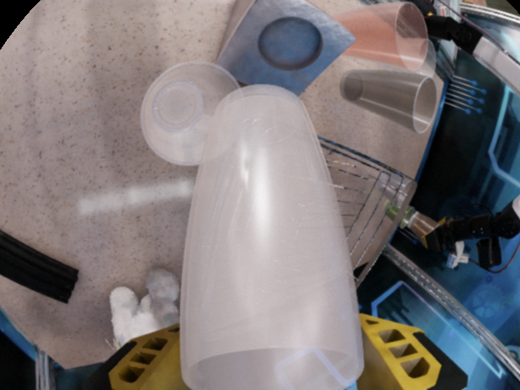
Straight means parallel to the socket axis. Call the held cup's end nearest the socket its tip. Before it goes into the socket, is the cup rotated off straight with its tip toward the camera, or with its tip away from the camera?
It's rotated with its tip toward the camera.
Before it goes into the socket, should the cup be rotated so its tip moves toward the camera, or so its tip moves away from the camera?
It should be rotated so its tip moves away from the camera.
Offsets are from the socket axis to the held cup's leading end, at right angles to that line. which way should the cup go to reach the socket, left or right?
right
